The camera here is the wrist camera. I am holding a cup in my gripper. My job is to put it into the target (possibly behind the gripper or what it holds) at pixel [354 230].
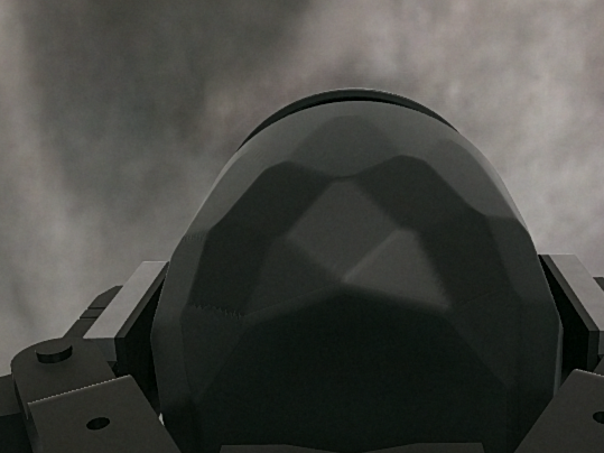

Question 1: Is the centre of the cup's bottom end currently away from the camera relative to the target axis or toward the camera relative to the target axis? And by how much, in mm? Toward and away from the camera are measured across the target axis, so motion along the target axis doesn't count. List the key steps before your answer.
Leading end at (358, 262), target at (354, 230)
Gap along the axis ≈ 46.5 mm
Pushed straight in, it lands at (358, 206)
Its miss has a component of 23.6 px toward the camera
Scale that way ≈ 3.26 px/mm
Offset = 23.6 / 3.26 = 7.2 mm
Answer: Toward, 7.2 mm
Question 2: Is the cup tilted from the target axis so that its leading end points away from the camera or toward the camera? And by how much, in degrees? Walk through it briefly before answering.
If it were straight, the cup would be seen about 21° from end-on
It's seen about 22° from end-on
Its tail end leans 22 - 21 = 1° away from the camera, so its leading end points toward the camera
Answer: Toward, 1°
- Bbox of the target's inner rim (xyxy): [222, 98, 487, 350]
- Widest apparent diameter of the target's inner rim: 266 px
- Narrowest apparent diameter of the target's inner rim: 251 px
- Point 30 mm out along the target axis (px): (354, 266)
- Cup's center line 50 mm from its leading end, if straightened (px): (357, 368)
